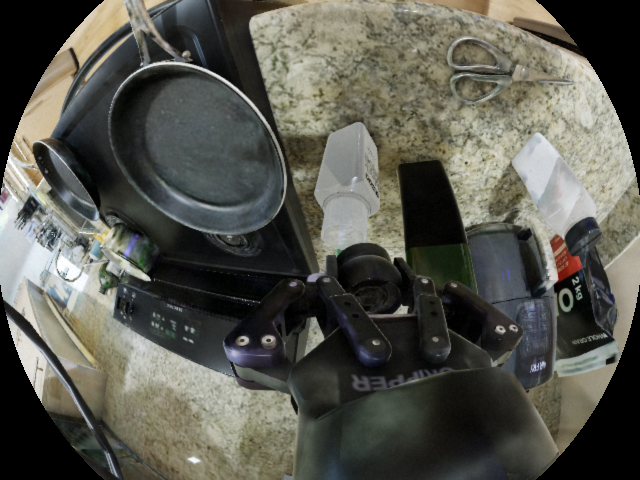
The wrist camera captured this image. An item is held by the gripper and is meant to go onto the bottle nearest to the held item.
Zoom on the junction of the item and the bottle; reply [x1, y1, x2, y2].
[300, 180, 450, 330]
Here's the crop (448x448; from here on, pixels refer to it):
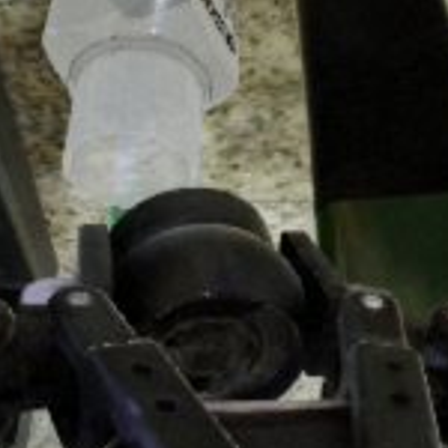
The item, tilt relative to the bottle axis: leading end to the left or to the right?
left
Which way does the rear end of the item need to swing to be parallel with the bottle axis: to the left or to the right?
left
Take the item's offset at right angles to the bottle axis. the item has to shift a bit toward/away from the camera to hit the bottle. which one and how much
away, 3.5 mm
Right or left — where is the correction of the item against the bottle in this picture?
Left
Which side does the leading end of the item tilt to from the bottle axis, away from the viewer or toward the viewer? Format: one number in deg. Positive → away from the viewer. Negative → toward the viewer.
23
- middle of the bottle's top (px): (129, 172)
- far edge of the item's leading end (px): (183, 320)
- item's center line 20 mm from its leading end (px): (197, 310)
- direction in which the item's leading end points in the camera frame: [0.01, -0.54, 0.84]
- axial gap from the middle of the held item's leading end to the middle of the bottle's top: 29.2 mm
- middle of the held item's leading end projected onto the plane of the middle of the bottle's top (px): (191, 171)
